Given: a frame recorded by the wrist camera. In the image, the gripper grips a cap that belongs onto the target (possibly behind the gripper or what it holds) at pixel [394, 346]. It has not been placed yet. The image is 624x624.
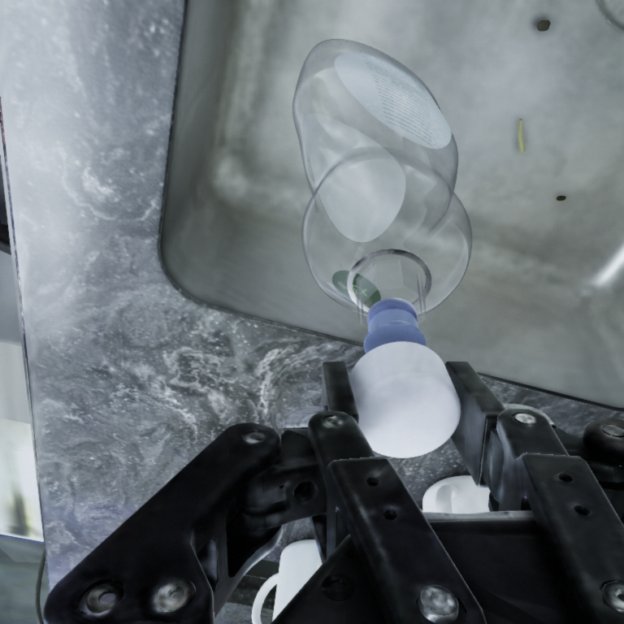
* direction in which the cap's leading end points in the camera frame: [-0.03, -0.46, 0.89]
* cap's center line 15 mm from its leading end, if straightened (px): [400, 422]
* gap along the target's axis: 0.0129 m
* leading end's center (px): [397, 383]
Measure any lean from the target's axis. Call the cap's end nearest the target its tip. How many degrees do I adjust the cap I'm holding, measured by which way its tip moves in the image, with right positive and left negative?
7°
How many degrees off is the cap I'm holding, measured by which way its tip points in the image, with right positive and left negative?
-7°
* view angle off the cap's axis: 37°
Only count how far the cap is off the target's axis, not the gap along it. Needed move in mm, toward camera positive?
4.0 mm
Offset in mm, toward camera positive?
-4.0 mm
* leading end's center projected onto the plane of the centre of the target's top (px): [394, 354]
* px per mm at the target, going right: 3.0
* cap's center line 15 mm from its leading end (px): [406, 413]
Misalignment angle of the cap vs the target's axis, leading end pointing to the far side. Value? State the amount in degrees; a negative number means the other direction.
13
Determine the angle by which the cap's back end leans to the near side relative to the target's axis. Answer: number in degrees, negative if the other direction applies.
13
